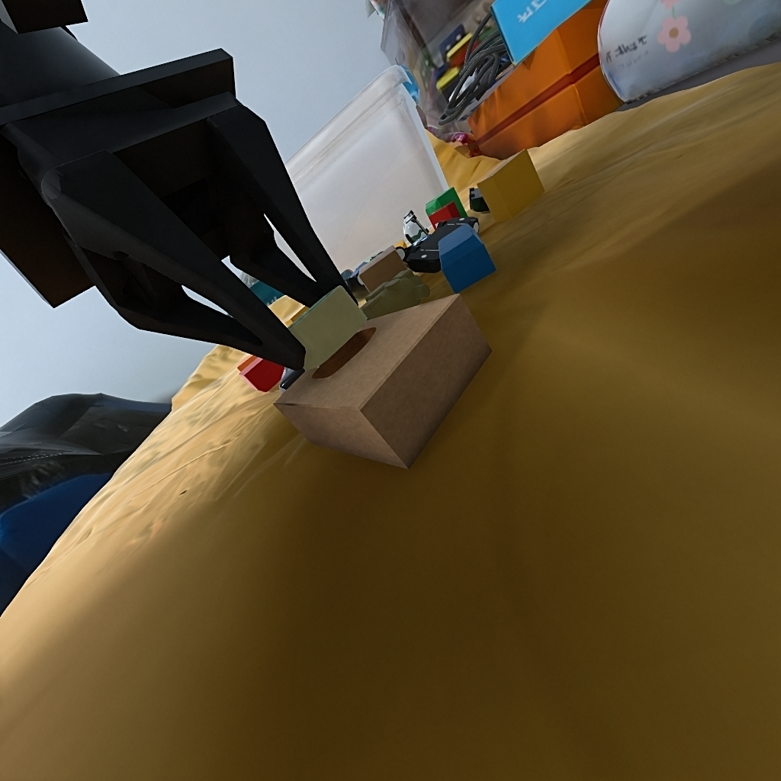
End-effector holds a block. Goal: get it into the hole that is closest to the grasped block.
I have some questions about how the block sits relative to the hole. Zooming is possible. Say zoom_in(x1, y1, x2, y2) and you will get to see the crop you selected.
zoom_in(280, 290, 400, 410)
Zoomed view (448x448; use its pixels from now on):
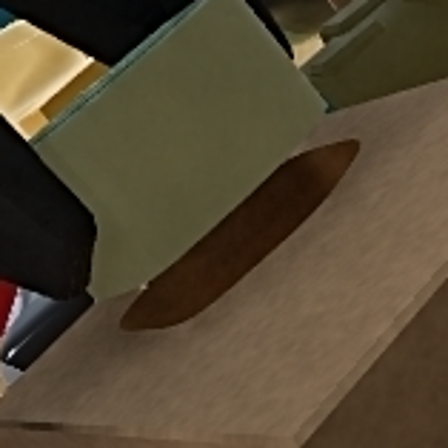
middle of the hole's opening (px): (241, 232)
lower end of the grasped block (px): (213, 200)
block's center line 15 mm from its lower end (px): (114, 86)
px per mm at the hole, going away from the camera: 2.5
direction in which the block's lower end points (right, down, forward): [0.60, 0.72, 0.34]
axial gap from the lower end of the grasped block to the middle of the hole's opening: 4.8 mm
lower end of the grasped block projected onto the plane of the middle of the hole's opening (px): (241, 235)
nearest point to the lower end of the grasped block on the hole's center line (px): (213, 197)
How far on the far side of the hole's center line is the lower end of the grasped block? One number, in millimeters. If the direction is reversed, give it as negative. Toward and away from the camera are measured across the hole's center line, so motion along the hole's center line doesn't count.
-0.9
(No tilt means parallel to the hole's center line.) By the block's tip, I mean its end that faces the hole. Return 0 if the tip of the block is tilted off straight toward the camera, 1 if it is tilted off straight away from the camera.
0
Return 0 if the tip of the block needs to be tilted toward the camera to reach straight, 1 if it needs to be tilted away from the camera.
1
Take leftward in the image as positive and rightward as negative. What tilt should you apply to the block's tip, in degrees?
2°
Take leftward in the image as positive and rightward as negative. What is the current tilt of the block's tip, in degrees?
-2°
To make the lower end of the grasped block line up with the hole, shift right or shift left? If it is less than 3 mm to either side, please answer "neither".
neither
